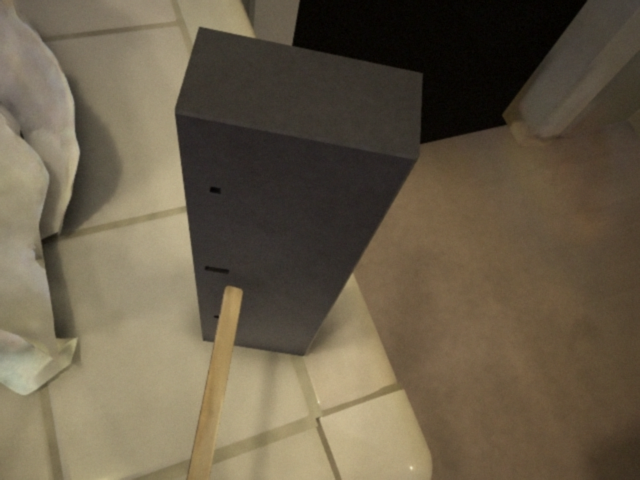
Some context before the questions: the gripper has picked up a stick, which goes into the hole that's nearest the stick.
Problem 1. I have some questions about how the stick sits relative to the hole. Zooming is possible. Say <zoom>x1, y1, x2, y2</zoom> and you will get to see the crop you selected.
<zoom>150, 250, 290, 390</zoom>
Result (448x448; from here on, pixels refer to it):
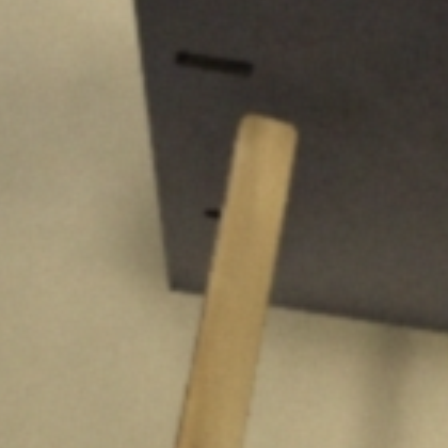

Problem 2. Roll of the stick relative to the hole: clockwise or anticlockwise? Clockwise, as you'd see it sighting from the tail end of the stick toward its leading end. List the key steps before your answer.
Across its leading end, its midline runs from [241, 114] to [298, 129]
Matched to the hole, that would run from [240, 116] to [299, 126]
So it's rolled about 14° clockwise
Final answer: Clockwise

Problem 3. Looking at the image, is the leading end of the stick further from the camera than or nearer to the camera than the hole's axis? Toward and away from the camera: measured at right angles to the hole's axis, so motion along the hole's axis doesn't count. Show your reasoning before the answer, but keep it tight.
Leading end at [270, 121], hole at [214, 64]
Gap along the axis ≈ 3.8 mm
Pushed straight in, it lands at [278, 81]
Its miss has a component of 5.2 px further from the camera
Scale that way ≈ 4.18 px/mm
Offset = 5.2 / 4.18 = 1.2 mm
Final answer: Further

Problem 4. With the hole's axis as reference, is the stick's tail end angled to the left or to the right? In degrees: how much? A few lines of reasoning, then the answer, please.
Leading end at [270, 121]
20 mm back along its center line: [225, 342]
If it were straight, that would be at [225, 347]
The difference has a component of 1.7 px to the left
At about 12.33 px/mm, that's 1.7 / 12.33 = 0.1 mm
Its tail end leans asin(0.1 / 20) = 0° that way
Final answer: 0°
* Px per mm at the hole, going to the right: 11.6
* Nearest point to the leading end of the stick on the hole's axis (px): [205, 104]
